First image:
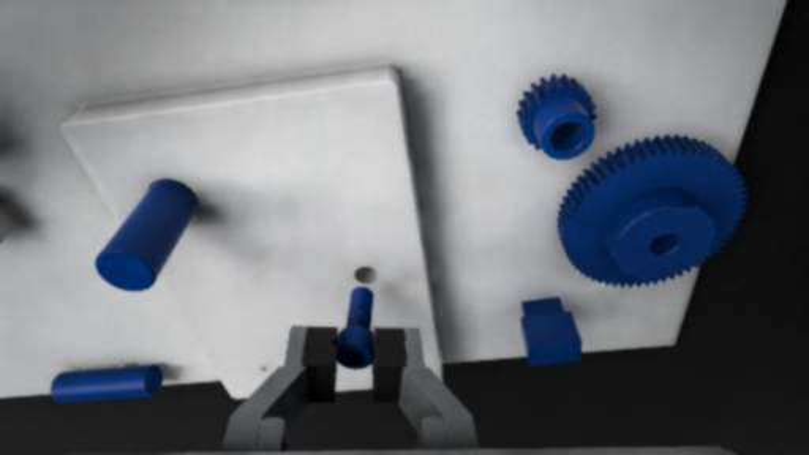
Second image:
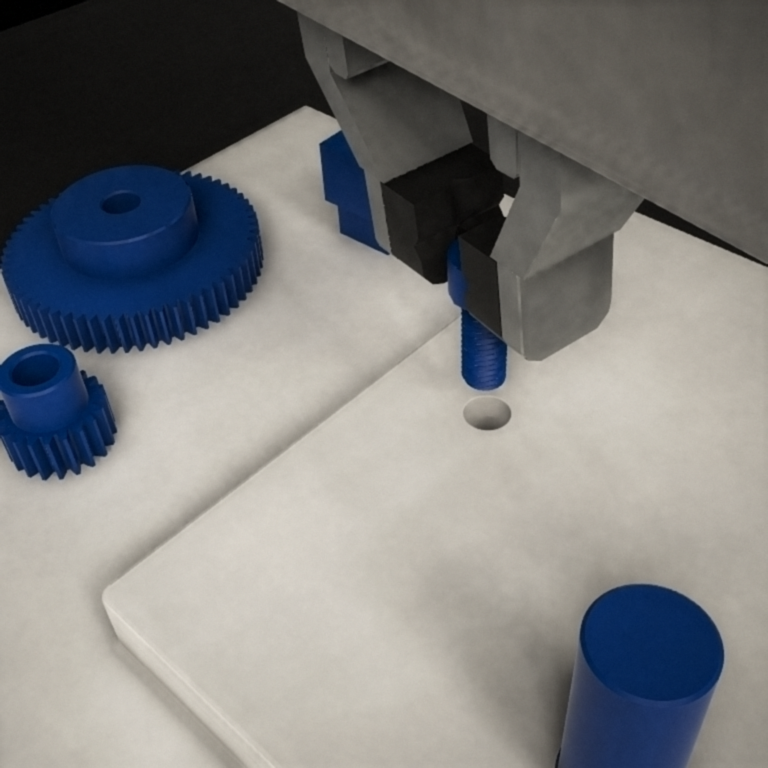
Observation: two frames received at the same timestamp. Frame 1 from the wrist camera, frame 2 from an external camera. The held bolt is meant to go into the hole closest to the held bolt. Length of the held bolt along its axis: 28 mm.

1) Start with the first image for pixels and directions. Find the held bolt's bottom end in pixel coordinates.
(362, 294)
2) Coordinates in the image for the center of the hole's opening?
(366, 275)
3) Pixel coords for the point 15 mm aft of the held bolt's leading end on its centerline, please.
(358, 325)
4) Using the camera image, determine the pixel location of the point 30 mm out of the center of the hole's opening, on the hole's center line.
(360, 338)
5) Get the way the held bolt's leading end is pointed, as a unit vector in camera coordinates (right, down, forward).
[0.02, -0.60, 0.80]
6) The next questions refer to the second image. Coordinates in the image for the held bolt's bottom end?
(483, 375)
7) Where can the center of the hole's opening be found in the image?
(487, 412)
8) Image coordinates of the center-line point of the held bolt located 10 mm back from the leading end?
(484, 335)
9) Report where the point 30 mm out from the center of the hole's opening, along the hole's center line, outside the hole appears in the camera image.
(491, 289)
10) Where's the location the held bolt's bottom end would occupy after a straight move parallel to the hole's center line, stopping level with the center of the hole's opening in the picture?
(482, 418)
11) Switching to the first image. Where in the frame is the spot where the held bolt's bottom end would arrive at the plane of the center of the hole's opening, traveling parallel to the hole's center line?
(364, 272)
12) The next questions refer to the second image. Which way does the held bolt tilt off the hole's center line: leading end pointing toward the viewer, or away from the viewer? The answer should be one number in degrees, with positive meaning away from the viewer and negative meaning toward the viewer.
1
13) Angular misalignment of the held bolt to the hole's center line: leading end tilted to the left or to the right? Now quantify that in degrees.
0°
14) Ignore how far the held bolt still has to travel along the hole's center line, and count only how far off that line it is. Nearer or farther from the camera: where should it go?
farther
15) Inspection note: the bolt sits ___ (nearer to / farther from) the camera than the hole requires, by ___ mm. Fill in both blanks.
Nearer to, 2 mm
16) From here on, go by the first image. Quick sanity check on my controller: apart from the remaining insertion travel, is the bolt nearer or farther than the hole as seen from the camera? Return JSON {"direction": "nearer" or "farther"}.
{"direction": "nearer"}
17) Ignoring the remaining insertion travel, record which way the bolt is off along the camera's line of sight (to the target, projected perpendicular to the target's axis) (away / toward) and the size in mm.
Toward, 2 mm
